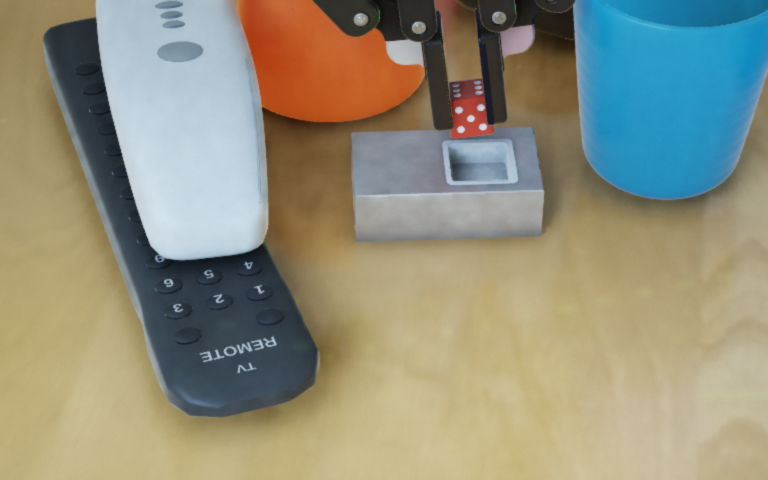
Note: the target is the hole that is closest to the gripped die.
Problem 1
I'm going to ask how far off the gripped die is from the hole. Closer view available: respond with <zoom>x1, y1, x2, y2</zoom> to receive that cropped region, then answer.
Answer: <zoom>400, 70, 560, 230</zoom>
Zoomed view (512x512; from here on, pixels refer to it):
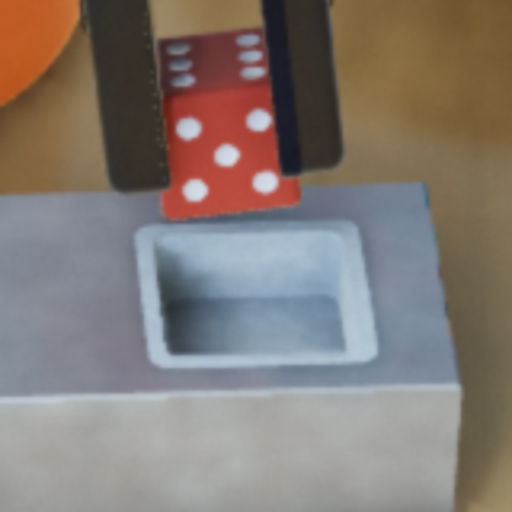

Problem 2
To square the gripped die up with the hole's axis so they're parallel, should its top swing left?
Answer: No

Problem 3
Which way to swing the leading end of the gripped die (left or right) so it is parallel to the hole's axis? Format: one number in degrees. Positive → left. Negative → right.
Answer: +7

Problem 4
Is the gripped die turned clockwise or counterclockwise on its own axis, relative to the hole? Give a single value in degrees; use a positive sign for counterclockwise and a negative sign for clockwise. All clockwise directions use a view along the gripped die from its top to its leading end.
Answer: -1

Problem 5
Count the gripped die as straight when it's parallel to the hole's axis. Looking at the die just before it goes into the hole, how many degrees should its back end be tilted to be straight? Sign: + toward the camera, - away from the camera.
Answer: +9°

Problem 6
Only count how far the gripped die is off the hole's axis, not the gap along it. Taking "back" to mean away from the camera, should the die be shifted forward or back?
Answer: forward

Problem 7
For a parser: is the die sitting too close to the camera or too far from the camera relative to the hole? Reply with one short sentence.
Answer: It is too far from the camera.
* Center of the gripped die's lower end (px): [228, 183]
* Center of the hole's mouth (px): [255, 292]
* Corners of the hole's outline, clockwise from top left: [151, 235], [341, 230], [361, 351], [166, 357]
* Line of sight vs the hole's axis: 51°
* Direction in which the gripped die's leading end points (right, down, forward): [0.12, 0.84, 0.52]
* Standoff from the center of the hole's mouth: 10.1 mm
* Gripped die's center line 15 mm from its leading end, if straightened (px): [232, 74]
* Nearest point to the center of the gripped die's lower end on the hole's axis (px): [258, 220]
